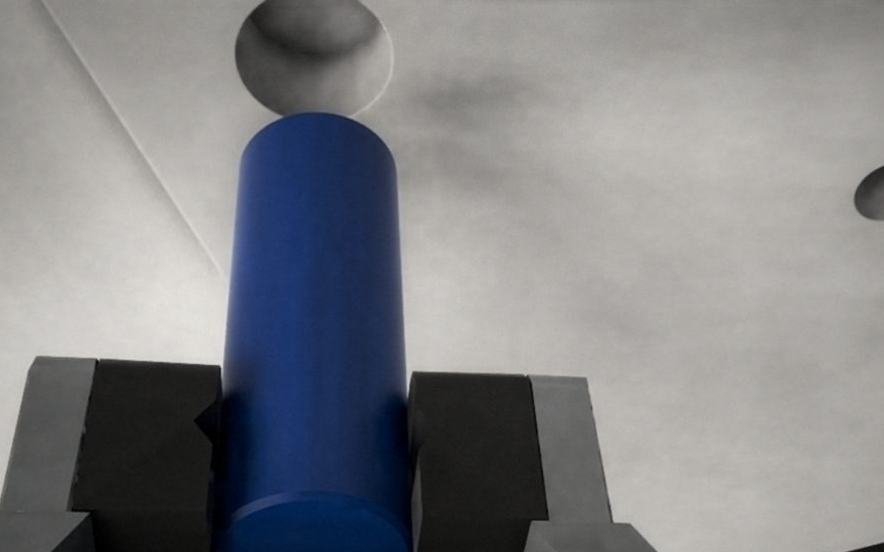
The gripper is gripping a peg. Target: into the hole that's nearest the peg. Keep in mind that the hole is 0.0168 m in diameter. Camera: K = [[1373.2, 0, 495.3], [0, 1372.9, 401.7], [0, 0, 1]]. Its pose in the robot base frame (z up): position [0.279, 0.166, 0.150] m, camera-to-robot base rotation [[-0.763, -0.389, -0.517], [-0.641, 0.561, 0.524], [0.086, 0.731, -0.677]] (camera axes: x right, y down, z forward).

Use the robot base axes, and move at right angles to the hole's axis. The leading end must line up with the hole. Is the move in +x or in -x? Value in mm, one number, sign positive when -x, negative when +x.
-2.2

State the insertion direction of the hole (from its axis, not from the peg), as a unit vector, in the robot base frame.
[0.00, 0.00, -1.00]

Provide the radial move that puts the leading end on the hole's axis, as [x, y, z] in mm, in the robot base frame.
[2.2, -2.5, 0.0]

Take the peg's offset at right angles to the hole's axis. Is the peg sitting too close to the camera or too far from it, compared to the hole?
Too far

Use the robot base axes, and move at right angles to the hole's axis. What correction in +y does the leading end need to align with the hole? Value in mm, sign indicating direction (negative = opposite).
-2.5

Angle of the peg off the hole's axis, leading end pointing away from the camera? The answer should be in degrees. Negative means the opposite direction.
0

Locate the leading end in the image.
(318, 174)

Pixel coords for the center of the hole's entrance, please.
(314, 58)

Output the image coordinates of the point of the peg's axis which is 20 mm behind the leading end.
(316, 308)

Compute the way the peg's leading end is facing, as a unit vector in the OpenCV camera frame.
[-0.08, -0.73, 0.68]

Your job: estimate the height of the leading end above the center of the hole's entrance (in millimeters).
16.1

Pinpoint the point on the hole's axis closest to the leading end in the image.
(314, 148)
